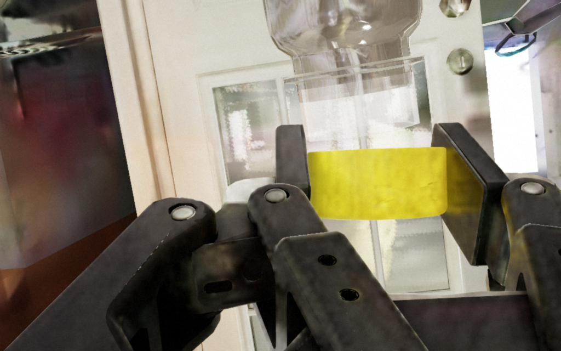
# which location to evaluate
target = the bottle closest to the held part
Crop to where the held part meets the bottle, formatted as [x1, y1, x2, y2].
[240, 30, 520, 310]
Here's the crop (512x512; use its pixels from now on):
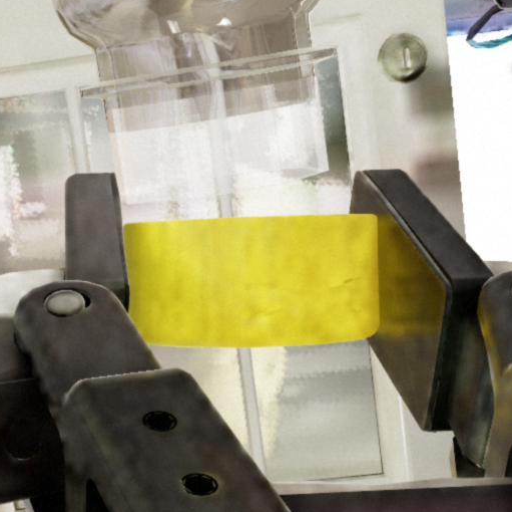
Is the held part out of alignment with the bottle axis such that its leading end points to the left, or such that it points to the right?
right
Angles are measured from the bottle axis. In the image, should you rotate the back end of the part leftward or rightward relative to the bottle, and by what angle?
Rightward, 6°
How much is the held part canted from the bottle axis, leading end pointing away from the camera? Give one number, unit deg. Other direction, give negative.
8
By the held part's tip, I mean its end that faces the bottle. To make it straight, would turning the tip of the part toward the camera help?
Yes
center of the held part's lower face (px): (248, 219)
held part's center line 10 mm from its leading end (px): (250, 292)
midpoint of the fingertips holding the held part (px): (230, 225)
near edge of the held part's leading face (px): (251, 216)
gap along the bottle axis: 5.1 mm
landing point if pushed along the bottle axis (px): (243, 182)
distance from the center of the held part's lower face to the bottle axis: 3.0 mm
